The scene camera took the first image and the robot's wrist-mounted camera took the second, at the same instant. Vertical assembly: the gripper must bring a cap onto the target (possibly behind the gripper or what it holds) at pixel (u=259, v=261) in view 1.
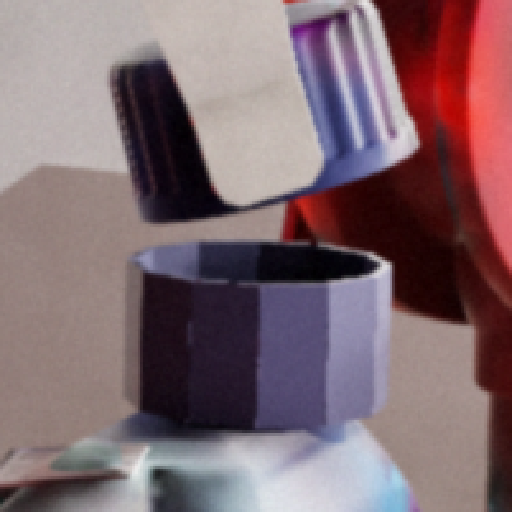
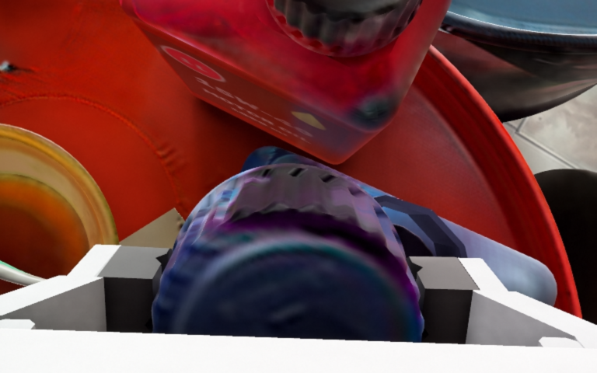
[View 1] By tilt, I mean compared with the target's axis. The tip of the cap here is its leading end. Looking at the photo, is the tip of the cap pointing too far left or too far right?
It's pointing too far right.
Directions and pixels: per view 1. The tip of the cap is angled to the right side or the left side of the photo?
It is angled to the right side.
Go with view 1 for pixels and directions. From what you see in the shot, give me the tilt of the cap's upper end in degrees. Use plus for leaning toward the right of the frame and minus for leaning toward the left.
-16°
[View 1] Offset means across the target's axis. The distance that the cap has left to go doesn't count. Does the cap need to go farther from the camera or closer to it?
Closer to the camera, by 21.6 mm.
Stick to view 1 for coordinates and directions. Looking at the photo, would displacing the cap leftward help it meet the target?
Yes
